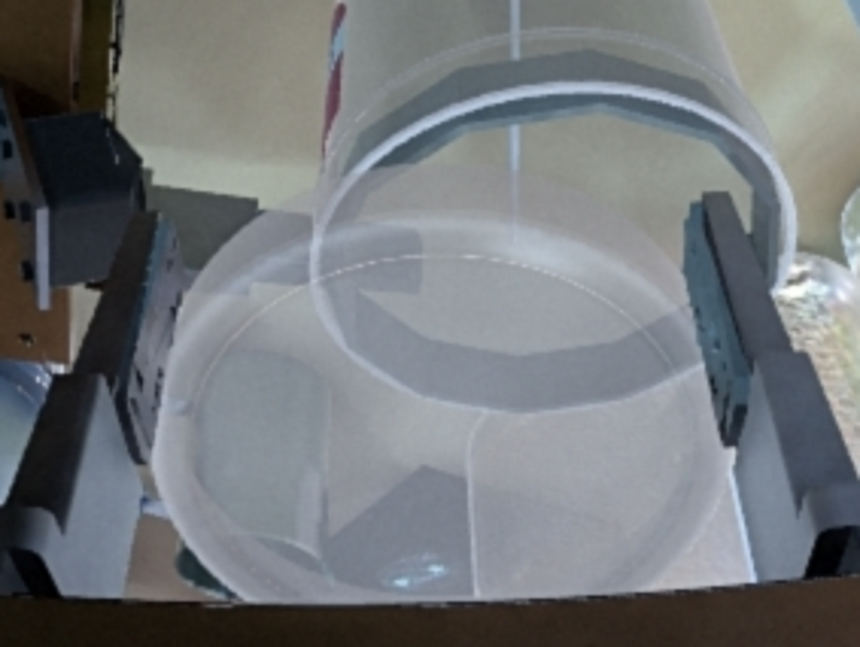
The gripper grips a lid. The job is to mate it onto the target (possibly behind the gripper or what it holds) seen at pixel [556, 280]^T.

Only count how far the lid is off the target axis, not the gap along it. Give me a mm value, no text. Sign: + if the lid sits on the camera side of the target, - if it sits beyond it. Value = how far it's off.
1.8
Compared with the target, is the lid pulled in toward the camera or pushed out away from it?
Pulled in
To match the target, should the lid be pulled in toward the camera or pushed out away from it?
Pushed out
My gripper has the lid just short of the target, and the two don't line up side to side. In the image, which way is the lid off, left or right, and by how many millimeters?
Left, 23.3 mm
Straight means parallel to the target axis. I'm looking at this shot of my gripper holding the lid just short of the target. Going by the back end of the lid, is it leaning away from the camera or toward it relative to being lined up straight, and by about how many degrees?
Toward the camera, 17°
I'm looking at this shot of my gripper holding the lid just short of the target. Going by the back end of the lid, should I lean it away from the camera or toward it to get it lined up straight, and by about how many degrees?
Away from the camera, 17°
